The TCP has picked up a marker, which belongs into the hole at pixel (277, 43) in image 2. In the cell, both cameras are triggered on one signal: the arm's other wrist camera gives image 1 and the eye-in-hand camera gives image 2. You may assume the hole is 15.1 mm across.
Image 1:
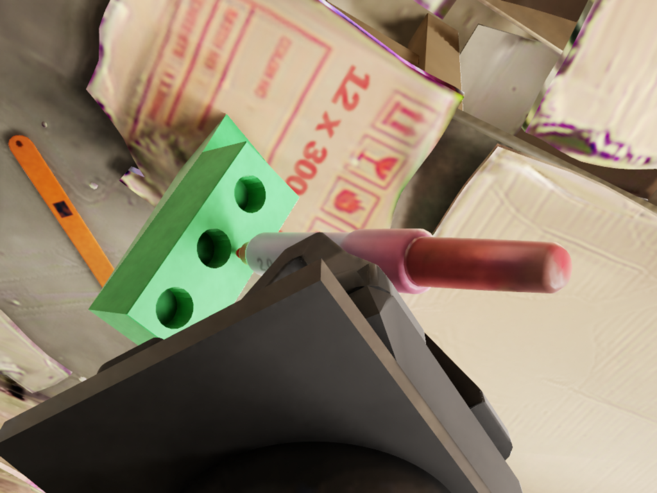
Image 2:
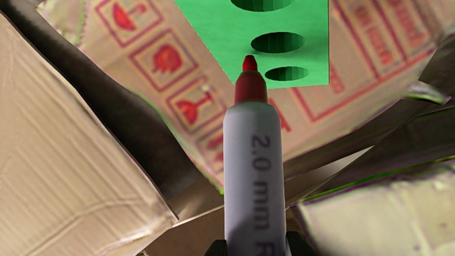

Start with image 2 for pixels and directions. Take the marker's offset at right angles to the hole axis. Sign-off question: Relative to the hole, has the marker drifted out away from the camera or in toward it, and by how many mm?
Out away from the camera, 6 mm
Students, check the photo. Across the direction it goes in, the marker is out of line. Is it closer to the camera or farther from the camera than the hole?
Farther
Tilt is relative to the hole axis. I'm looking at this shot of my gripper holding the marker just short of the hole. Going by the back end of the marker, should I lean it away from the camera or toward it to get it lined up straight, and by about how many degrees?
Away from the camera, 4°
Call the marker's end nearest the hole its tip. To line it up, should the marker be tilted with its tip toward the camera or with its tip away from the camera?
Tilt it 4° with its tip toward the camera.
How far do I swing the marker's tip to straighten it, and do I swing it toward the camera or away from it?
4°, toward the camera
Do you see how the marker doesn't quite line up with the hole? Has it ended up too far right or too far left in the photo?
It's ended up too far left.
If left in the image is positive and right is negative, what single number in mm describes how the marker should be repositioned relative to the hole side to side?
-8 mm
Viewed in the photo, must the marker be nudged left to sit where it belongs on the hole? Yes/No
No
